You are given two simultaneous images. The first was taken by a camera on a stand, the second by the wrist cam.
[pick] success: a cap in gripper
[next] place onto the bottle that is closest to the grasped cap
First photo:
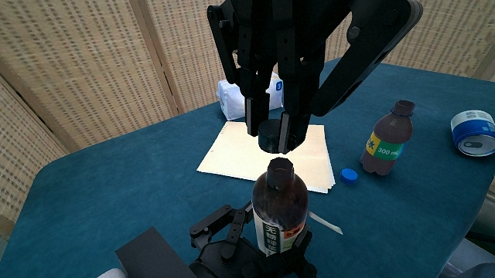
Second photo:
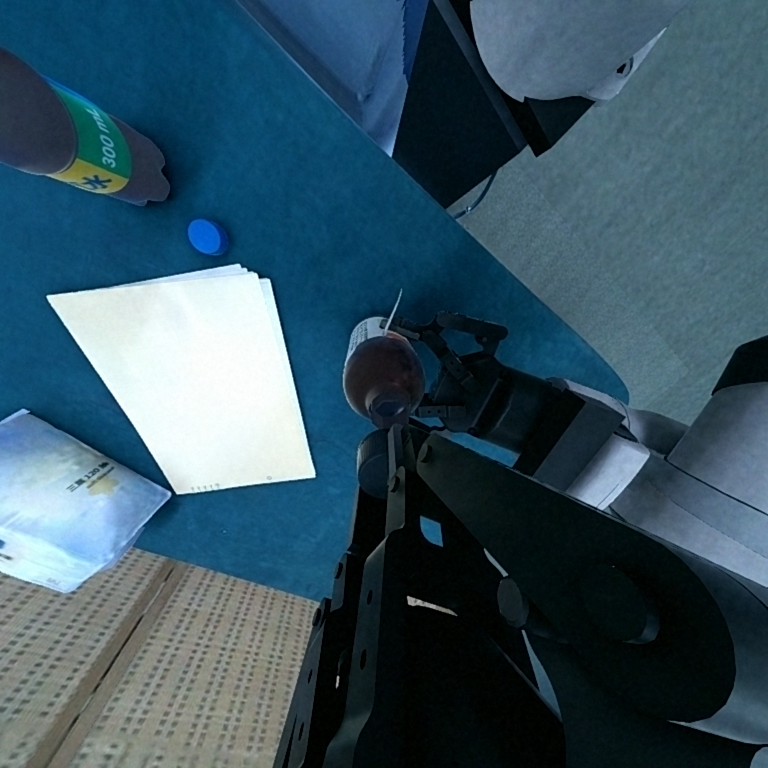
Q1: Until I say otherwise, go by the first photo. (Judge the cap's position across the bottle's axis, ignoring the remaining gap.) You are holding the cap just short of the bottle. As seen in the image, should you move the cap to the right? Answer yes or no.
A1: Yes

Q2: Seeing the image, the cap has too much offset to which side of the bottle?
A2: The left

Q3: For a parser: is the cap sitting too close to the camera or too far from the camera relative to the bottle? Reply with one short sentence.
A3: It is too far from the camera.

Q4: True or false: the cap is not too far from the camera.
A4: False

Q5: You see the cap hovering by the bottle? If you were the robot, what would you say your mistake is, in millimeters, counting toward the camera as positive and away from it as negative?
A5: -6.3 mm
